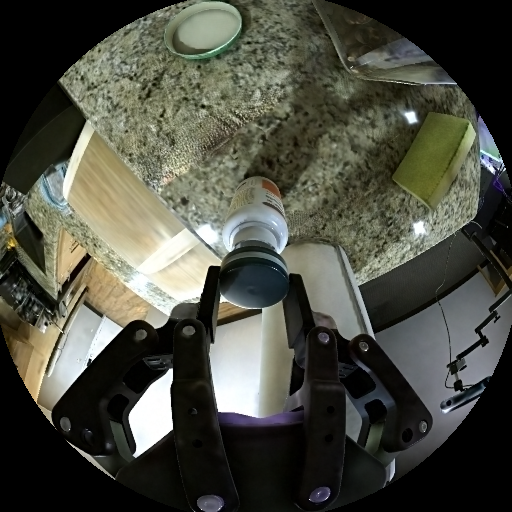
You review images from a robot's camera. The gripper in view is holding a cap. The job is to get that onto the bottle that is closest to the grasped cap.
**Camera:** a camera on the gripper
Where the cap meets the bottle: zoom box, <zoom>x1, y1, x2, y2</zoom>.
<zoom>200, 200, 310, 310</zoom>
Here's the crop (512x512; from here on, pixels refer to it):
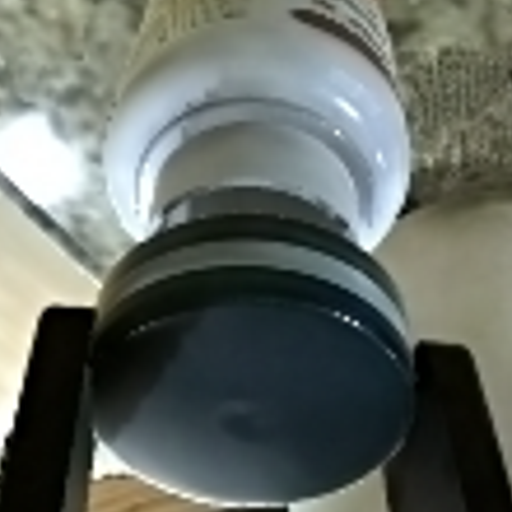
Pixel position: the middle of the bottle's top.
(250, 269)
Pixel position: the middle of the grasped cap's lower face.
(250, 336)
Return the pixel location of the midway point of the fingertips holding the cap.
(246, 378)
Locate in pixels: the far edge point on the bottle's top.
(245, 346)
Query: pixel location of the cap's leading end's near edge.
(258, 210)
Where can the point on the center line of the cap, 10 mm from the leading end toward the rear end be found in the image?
(247, 396)
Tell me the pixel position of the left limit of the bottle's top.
(138, 262)
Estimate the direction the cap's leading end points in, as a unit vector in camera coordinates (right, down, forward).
[0.03, -0.65, 0.76]
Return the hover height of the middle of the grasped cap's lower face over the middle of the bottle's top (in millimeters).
14.6
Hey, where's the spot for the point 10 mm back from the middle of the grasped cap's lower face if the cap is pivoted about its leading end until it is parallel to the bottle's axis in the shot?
(247, 397)
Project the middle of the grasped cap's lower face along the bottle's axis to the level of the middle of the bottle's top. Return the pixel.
(254, 261)
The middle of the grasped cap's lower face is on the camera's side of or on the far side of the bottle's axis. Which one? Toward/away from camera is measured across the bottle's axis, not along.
camera's side
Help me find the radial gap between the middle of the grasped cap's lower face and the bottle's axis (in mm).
1.7
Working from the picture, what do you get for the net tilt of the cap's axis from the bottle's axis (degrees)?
1
